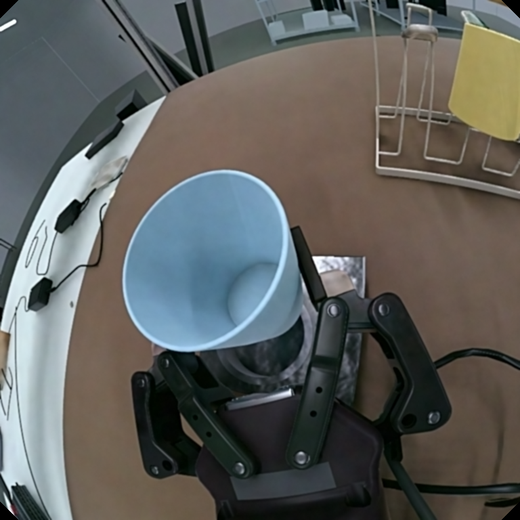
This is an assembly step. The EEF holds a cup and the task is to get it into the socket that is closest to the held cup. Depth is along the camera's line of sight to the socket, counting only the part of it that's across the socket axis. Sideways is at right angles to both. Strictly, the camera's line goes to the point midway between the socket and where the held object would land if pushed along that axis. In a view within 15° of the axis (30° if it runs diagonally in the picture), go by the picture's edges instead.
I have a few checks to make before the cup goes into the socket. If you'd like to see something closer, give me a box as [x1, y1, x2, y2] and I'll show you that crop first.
[140, 170, 390, 420]
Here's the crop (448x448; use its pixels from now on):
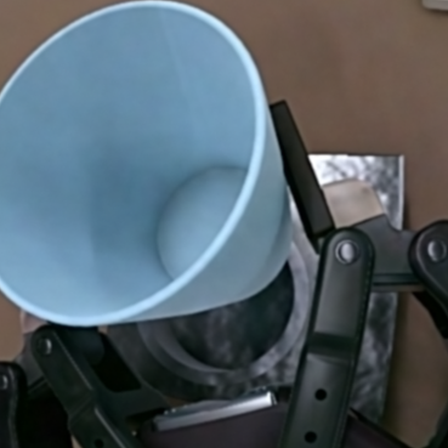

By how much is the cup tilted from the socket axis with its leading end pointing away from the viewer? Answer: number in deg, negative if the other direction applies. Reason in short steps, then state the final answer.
Leading end at (221, 232)
50 mm back along its center line: (162, 193)
If it were straight, that would be at (162, 183)
The difference has a component of 4.6 px toward the viewer
At about 3.06 px/mm, that's 4.6 / 3.06 = 1.5 mm
Its rear end leans asin(1.5 / 50) = 2° that way, so its leading end points away from the viewer
Answer: 2

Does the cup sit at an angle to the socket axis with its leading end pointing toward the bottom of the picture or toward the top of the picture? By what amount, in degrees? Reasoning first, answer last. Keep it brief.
Leading end at (221, 232)
50 mm back along its center line: (162, 193)
If it were straight, that would be at (162, 183)
The difference has a component of 8.7 px toward the bottom of the picture
At about 3.66 px/mm, that's 8.7 / 3.66 = 2.4 mm
Its rear end leans asin(2.4 / 50) = 3° that way, so its leading end points toward the top of the picture
Answer: up, 3°

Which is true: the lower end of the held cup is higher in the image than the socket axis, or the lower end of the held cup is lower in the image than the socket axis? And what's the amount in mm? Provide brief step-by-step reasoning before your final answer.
Leading end at (221, 232), socket at (215, 294)
Gap along the axis ≈ 11.1 mm
Pushed straight in, it lands at (230, 239)
Its miss has a component of 54.7 px toward the top of the picture
Scale that way ≈ 2.55 px/mm
Offset = 54.7 / 2.55 = 21.5 mm
Answer: higher, 21.5 mm
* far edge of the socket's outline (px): (156, 256)
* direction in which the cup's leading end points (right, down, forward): [0.34, 0.35, 0.87]
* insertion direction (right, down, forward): [0.34, 0.40, 0.85]
